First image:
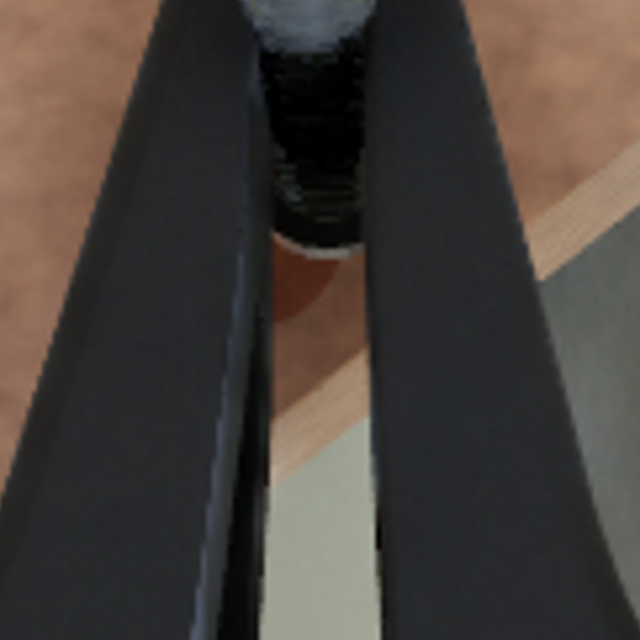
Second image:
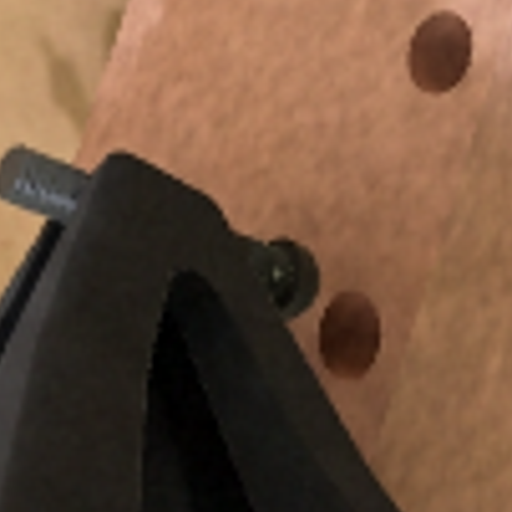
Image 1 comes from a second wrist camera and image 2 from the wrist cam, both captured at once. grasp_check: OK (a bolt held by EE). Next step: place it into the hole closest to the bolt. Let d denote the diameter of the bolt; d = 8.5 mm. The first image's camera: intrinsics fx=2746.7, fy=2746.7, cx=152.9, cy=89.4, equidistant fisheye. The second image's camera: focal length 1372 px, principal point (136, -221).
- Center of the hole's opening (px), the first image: (251, 237)
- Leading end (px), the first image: (329, 187)
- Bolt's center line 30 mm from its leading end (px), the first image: (311, 12)
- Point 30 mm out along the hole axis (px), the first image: (188, 155)
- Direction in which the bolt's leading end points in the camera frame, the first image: [0.09, 0.28, 0.96]
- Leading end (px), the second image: (301, 285)
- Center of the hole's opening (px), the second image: (349, 334)
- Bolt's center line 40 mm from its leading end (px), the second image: (16, 174)
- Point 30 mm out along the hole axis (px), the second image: (154, 294)
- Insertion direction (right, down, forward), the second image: [0.79, 0.35, 0.51]
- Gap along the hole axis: 12.2 mm
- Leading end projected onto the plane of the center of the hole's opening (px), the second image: (375, 302)
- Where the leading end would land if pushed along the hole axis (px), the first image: (344, 218)
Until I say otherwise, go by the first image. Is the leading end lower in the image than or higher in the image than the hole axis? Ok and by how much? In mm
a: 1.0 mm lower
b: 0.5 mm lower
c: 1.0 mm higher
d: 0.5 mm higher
c
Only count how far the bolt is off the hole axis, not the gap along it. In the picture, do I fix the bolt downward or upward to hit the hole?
Fix it downward in the picture.
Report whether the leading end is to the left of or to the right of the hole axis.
Right
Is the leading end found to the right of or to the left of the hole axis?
Right
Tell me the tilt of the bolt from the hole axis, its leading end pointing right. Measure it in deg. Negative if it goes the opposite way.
-3
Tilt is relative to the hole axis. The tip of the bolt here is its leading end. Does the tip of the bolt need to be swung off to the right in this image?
Yes.
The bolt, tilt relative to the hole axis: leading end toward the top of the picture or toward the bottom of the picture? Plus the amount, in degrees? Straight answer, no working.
Down, 6 deg
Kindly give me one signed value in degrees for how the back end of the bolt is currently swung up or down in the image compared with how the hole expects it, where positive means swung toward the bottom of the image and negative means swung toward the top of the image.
-6°
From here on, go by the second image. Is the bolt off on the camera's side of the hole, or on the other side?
the camera's side
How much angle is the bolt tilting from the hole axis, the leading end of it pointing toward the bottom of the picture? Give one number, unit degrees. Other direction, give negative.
6
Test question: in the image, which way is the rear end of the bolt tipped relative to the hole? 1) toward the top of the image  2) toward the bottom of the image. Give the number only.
1
